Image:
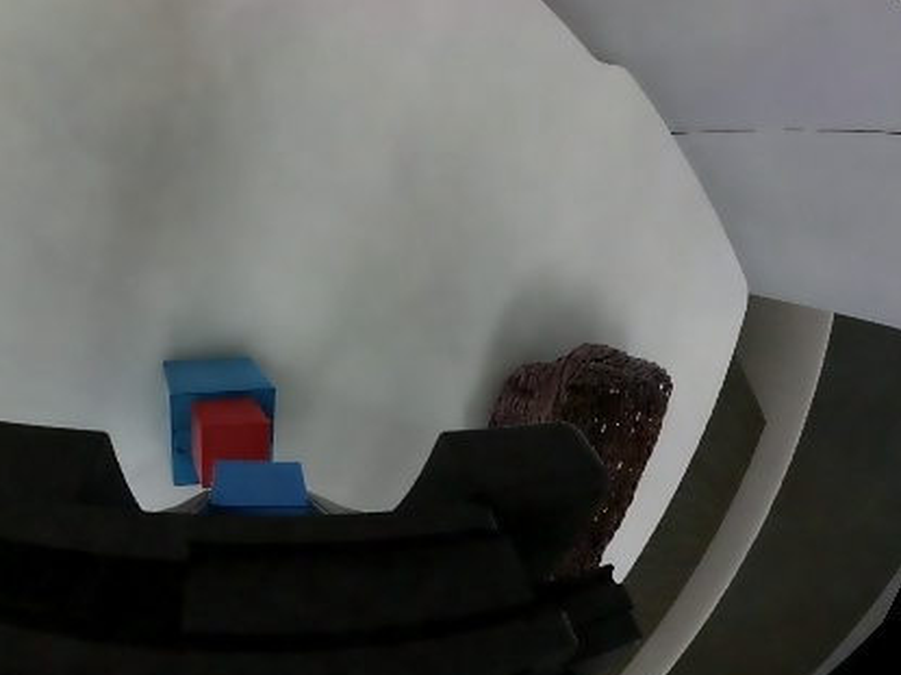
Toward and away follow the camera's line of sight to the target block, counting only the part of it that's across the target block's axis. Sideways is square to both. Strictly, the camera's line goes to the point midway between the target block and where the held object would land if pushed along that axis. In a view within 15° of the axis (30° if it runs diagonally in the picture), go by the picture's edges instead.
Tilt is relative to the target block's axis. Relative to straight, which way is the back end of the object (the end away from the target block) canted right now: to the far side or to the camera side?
Camera side
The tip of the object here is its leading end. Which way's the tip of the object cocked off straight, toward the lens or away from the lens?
Away
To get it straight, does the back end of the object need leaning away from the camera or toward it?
Away from the camera
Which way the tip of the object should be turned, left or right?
It should be turned to the left.
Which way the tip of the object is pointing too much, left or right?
It points too much to the right.
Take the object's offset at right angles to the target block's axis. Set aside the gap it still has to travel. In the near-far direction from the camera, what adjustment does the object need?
Move it farther from the camera.
